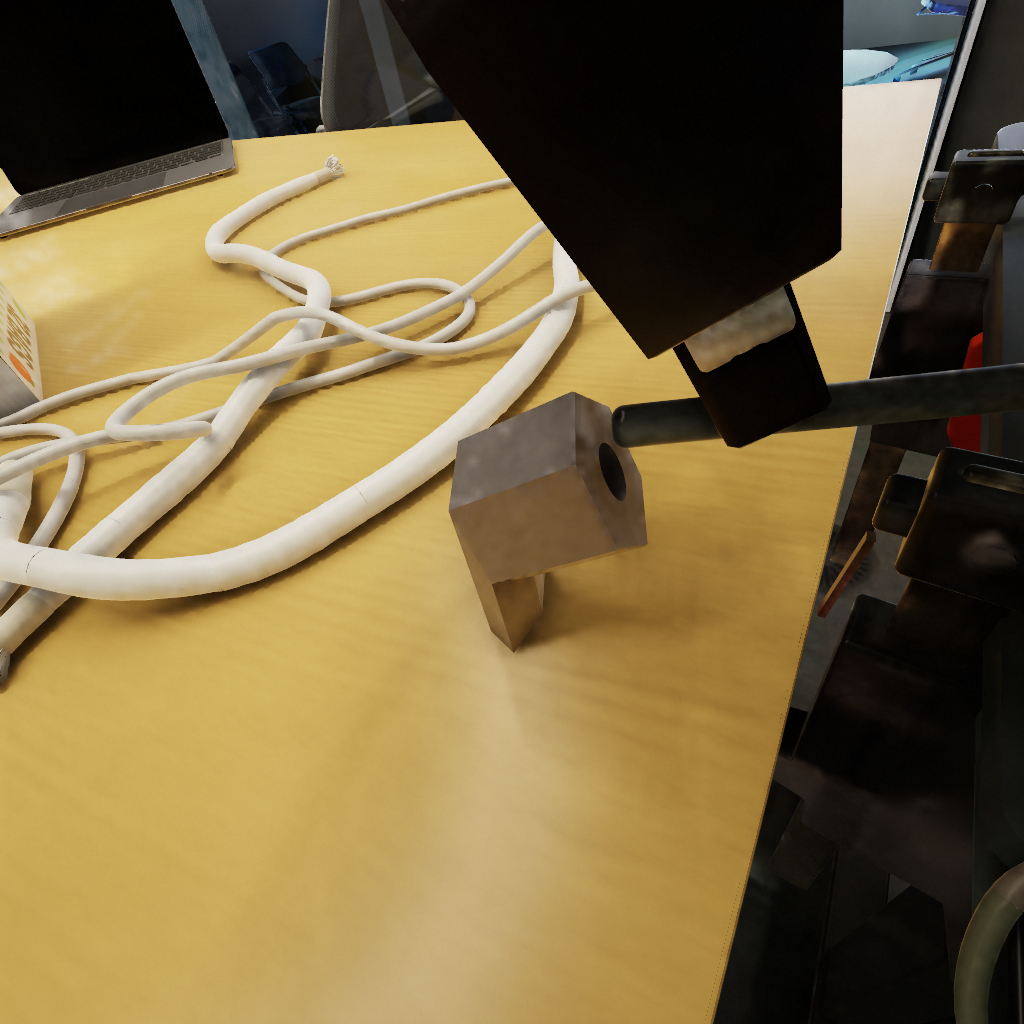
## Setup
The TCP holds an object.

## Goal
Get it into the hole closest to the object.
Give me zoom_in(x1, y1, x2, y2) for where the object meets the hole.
zoom_in(500, 290, 730, 520)
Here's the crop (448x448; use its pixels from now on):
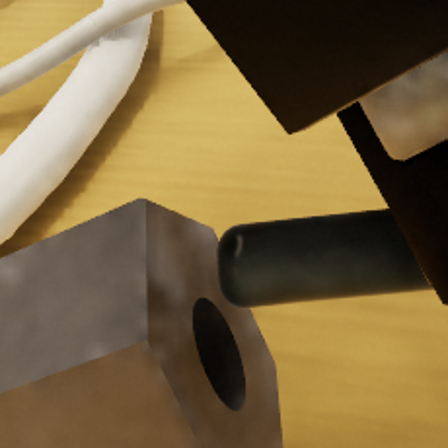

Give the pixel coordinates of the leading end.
(218, 268)

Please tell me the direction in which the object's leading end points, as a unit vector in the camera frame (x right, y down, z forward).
[-0.99, 0.08, 0.13]

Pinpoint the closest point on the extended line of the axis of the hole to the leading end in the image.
(246, 344)

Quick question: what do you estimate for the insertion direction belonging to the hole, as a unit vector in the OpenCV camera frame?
[-0.82, 0.28, 0.49]

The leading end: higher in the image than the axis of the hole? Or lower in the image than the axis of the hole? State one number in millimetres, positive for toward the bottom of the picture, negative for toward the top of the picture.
-9.7

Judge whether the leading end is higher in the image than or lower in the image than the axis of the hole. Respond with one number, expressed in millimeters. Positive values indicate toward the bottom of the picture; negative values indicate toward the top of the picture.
-9.7

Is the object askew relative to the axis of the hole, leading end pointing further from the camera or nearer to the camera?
Nearer

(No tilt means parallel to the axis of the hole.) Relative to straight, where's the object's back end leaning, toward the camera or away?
It's leaning away from the camera.

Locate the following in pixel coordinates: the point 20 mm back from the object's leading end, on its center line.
(391, 251)

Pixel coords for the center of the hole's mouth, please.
(220, 353)

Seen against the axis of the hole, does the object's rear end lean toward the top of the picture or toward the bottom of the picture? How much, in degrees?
Down, 15°

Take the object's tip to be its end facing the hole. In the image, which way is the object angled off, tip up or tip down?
Tip up

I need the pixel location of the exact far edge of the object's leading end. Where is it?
(216, 267)

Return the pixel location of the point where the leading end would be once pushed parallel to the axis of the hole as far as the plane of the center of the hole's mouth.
(192, 278)

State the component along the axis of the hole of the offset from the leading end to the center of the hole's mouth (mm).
3.5 mm

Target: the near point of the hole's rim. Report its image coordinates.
(201, 362)
